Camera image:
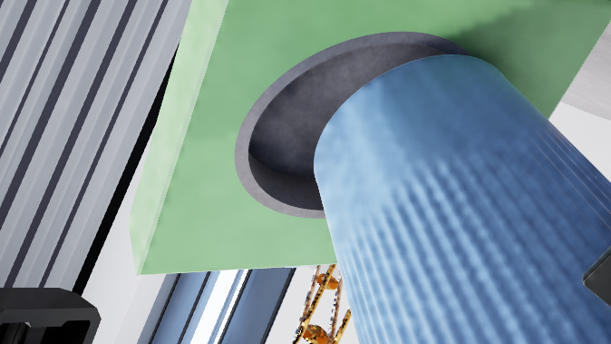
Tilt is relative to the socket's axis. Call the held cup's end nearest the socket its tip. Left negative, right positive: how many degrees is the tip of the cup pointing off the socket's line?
-3°
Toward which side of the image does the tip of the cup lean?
Left
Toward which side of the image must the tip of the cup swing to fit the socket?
Right
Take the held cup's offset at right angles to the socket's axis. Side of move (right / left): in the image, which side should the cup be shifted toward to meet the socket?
Left
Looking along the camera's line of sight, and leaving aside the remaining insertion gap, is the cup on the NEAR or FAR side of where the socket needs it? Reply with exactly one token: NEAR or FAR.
FAR
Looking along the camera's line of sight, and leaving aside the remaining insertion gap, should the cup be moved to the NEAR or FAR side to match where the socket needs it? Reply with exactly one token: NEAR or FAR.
NEAR
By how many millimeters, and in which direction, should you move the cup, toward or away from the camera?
5 mm toward the camera
